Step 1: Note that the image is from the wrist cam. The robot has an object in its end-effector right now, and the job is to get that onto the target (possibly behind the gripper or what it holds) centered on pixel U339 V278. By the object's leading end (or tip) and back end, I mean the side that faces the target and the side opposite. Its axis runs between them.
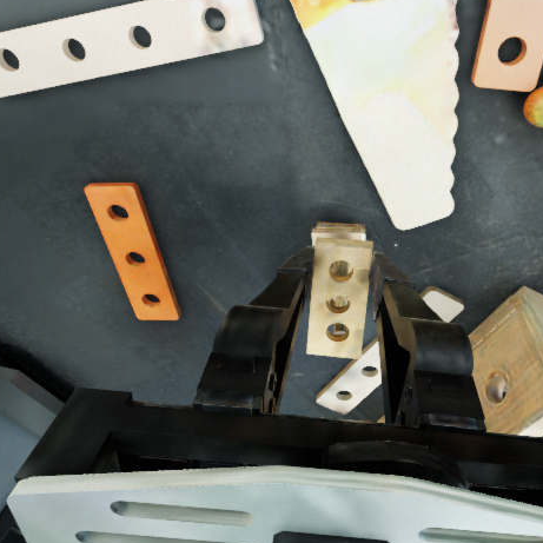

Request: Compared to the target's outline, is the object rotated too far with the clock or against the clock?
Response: with
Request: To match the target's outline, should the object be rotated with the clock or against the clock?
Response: against
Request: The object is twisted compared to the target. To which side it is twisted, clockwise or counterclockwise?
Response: Clockwise
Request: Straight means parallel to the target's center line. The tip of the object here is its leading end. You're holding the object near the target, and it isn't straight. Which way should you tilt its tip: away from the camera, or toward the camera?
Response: toward
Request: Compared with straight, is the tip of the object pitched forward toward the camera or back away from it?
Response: The tip is pitched back away from the camera.
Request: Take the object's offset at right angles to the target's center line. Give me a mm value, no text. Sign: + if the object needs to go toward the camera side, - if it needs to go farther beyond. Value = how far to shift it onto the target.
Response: -14.1
